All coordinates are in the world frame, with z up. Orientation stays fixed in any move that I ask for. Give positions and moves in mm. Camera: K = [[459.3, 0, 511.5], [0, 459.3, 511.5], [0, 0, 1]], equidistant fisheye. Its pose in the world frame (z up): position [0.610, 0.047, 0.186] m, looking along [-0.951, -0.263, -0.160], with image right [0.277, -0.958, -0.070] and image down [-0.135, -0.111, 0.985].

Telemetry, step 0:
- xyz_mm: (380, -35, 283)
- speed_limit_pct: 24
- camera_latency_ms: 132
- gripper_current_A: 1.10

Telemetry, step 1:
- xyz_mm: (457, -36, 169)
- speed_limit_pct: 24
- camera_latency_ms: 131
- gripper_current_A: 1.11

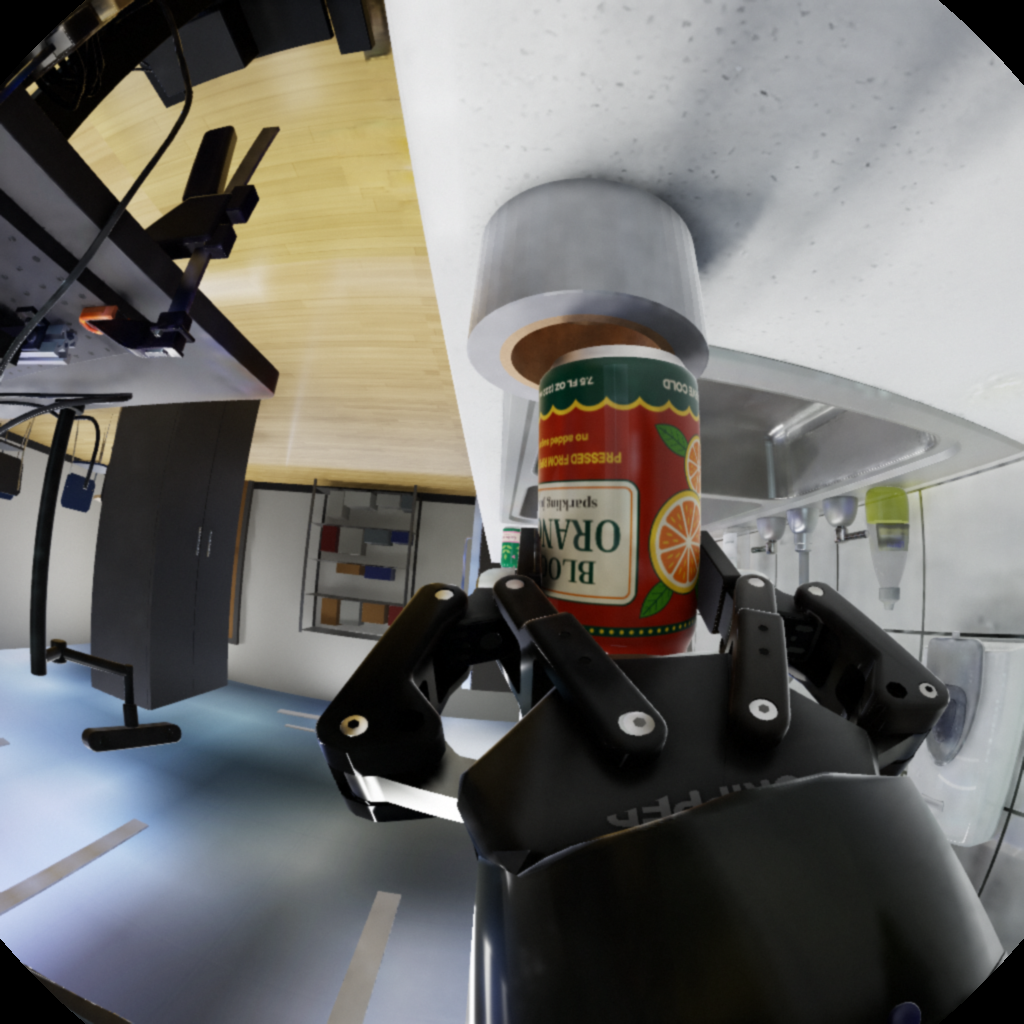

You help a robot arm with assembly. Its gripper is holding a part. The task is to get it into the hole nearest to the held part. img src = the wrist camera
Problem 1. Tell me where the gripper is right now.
(457, -36, 169)

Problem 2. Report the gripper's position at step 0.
(380, -35, 283)

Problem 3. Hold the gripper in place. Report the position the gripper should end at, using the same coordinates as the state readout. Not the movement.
(457, -36, 169)

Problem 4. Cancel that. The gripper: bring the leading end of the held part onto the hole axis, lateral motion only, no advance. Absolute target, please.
(436, -33, 169)
